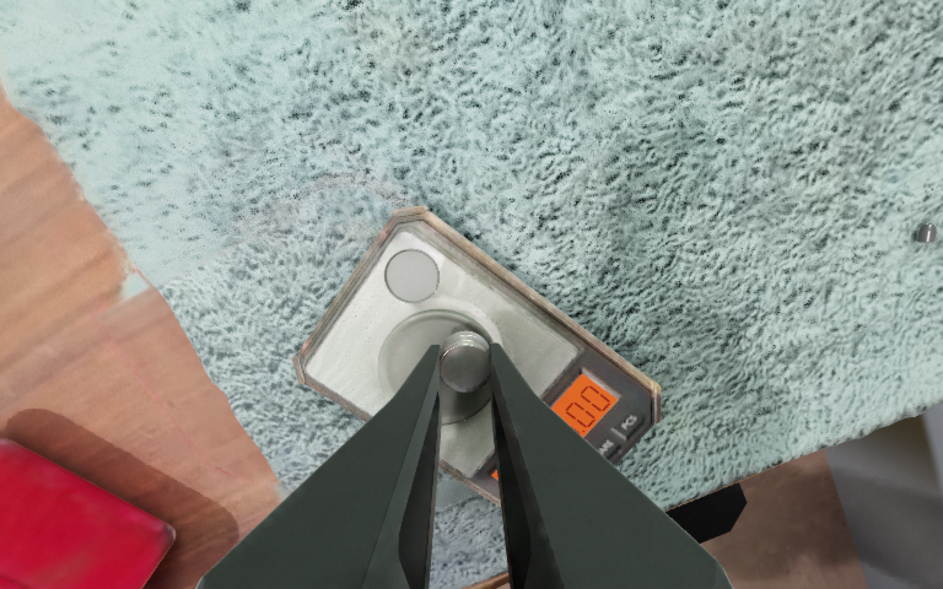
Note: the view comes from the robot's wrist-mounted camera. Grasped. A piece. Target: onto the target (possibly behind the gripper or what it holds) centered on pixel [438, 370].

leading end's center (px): (465, 353)
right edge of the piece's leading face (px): (490, 356)
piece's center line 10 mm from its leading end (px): (465, 368)
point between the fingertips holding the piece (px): (465, 357)
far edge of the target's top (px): (433, 424)
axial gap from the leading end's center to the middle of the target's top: 8.9 mm
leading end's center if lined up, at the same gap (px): (436, 381)
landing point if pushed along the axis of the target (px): (465, 344)
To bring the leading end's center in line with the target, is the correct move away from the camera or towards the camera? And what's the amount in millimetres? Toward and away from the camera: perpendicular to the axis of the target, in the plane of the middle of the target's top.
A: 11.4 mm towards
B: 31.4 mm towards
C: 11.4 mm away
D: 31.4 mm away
C
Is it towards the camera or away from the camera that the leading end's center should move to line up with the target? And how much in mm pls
11.4 mm away
